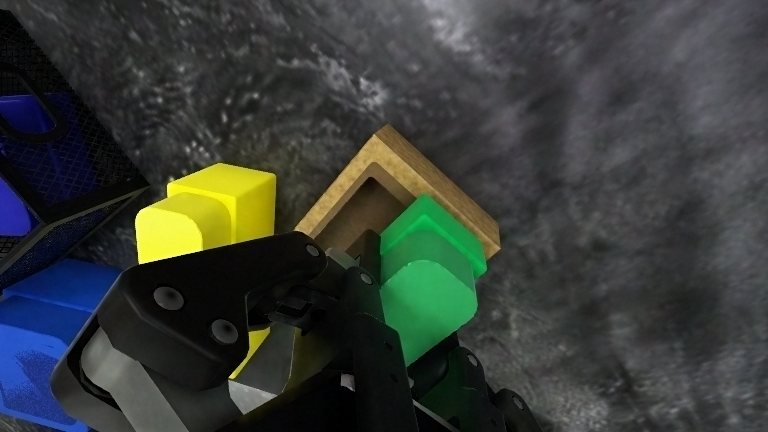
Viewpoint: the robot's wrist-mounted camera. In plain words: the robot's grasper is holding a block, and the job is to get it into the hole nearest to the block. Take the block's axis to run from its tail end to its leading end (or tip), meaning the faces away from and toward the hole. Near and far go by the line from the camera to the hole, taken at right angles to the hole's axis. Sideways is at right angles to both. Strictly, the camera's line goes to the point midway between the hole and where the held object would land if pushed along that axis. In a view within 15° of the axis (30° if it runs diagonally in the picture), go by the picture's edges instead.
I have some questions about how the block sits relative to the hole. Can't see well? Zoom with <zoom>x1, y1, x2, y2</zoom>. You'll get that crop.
<zoom>200, 42, 590, 432</zoom>
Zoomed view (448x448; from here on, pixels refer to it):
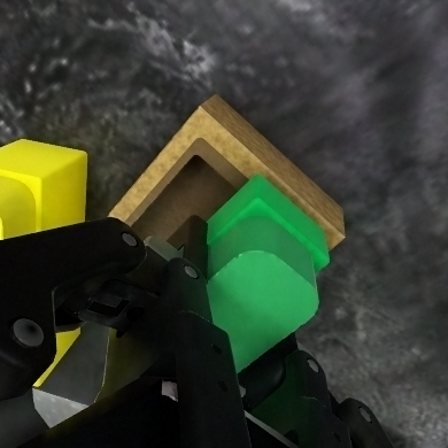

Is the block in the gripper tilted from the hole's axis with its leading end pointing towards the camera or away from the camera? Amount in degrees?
towards, 2.3 deg

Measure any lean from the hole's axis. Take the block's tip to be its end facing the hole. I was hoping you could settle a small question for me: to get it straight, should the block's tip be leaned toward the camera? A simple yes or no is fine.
No

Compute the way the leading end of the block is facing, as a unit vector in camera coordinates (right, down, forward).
[0.10, -0.44, 0.89]

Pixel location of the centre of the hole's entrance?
(174, 246)

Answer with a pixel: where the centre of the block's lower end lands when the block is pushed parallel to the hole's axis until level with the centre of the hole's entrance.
(230, 255)

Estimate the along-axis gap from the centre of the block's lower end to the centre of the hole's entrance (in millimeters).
3.9 mm

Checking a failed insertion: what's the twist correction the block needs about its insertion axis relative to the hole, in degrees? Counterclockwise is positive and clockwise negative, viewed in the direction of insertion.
1.9°

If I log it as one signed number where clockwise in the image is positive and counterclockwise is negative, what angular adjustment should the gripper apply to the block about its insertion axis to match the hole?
-1.9°

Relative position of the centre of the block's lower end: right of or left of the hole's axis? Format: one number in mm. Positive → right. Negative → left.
19.4

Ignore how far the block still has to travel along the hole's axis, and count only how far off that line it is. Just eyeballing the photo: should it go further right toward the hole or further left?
It should go further left.

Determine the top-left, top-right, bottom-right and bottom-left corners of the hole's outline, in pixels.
(195, 152), (269, 218), (157, 326), (91, 270)

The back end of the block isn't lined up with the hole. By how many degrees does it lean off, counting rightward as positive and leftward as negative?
+8.0°

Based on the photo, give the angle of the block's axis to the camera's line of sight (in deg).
33.2 deg

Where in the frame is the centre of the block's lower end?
(228, 259)
